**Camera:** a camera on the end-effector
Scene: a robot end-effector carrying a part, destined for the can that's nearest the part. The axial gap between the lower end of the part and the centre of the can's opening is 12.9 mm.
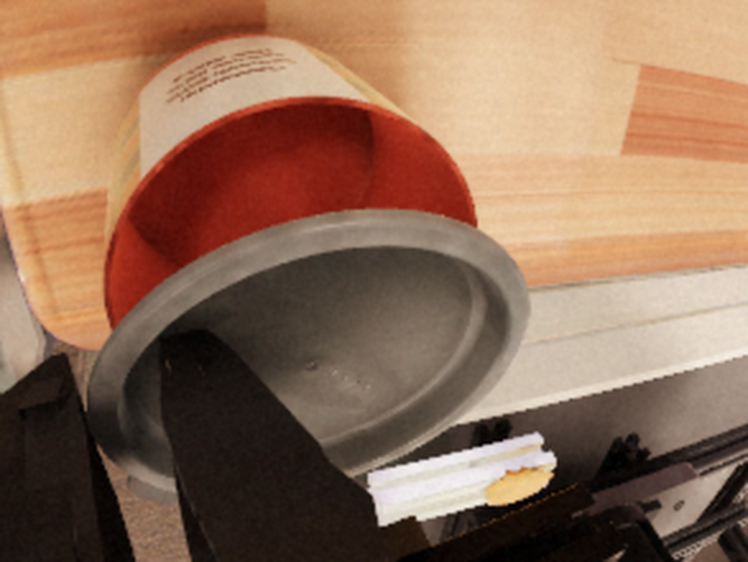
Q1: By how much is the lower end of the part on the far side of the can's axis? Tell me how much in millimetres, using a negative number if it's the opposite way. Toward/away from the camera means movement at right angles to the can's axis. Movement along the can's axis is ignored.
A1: 3.5
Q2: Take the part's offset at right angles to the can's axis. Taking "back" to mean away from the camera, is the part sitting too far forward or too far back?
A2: too far back
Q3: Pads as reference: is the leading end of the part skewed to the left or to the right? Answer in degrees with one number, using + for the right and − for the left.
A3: 5
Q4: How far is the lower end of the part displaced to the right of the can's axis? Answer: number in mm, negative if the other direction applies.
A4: -3.3
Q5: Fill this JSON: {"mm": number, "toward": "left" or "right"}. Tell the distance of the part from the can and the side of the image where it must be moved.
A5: {"mm": 3.3, "toward": "right"}
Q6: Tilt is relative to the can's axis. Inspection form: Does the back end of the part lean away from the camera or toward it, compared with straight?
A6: The back end leans 13° away from the camera.
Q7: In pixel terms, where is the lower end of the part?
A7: [310, 360]
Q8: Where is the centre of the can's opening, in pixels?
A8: [302, 287]
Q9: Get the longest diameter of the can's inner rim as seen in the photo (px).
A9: 372 px
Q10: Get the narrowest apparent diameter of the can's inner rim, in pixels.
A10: 304 px
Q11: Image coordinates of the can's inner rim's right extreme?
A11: [472, 219]
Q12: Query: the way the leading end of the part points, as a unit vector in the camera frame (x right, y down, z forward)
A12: [-0.27, -0.80, 0.54]
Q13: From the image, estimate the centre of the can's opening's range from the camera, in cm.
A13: 9.8 cm
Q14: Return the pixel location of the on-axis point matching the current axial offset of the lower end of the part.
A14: [323, 335]
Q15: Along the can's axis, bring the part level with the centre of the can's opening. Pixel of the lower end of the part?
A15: [290, 310]
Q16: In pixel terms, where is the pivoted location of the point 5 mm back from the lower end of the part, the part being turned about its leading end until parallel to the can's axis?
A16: [318, 382]
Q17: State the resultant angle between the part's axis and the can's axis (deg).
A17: 13°
